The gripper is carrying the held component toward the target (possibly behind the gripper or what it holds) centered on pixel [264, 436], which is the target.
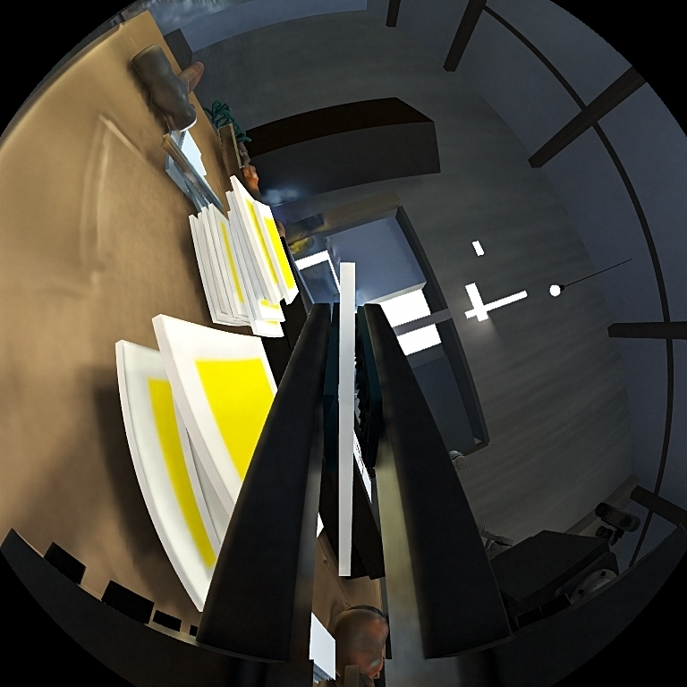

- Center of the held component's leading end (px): (340, 412)
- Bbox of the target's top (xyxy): [161, 315, 315, 600]
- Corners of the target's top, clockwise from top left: (161, 315), (259, 331), (315, 483), (290, 600)
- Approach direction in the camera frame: [-0.95, 0.32, 0.00]
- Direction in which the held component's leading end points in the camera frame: [-1.00, -0.01, 0.00]
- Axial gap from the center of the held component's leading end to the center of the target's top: 39 mm
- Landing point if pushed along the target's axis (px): (263, 435)

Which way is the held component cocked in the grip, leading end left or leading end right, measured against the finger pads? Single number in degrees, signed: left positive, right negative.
90

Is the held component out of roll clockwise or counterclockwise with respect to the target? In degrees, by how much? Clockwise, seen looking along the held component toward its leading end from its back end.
Counterclockwise, 2°

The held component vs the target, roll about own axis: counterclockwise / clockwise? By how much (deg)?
Counterclockwise, 2°

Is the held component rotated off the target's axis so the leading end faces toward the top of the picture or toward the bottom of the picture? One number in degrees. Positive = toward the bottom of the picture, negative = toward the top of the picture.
-19

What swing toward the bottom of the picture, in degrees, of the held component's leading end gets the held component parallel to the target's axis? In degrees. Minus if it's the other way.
19

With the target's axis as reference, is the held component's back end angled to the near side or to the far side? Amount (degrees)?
Far side, 5°
